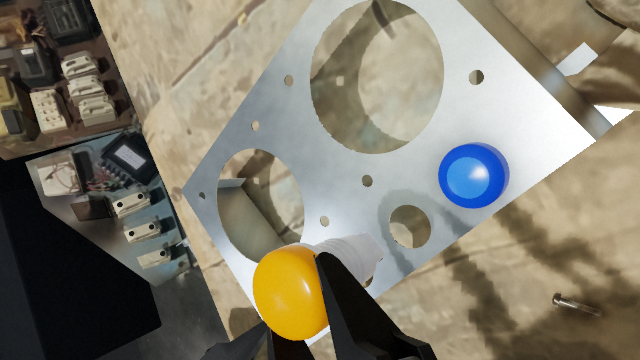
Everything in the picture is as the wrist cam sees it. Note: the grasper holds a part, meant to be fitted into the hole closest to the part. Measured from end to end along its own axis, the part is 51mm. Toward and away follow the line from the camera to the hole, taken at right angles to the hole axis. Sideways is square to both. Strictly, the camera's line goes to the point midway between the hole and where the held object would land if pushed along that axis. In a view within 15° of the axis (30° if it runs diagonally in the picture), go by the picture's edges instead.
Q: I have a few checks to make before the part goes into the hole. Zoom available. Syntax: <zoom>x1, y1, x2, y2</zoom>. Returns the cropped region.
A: <zoom>200, 100, 460, 360</zoom>
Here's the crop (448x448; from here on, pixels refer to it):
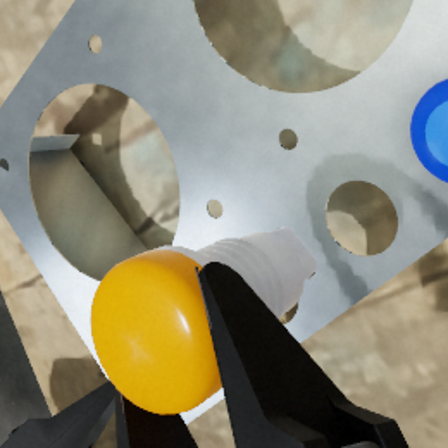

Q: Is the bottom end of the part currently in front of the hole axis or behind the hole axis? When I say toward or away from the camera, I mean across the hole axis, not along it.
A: In front

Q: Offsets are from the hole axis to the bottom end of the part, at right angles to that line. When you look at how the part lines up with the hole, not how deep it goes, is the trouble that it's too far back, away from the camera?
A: No

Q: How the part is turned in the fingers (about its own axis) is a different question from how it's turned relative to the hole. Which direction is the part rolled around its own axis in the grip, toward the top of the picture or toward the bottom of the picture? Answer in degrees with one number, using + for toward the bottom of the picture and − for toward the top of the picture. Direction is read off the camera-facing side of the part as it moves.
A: 1

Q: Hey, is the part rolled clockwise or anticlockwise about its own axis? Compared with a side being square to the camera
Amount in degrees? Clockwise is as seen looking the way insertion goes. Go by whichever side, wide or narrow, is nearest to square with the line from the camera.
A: Anticlockwise, 11 degrees
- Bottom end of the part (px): (287, 261)
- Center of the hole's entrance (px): (360, 218)
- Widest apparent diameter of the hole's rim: 80 px
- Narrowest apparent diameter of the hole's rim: 69 px
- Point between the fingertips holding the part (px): (161, 313)
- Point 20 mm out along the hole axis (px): (329, 237)
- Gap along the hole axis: 49.5 mm
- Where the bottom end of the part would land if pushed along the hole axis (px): (373, 209)
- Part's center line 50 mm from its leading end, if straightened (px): (142, 348)
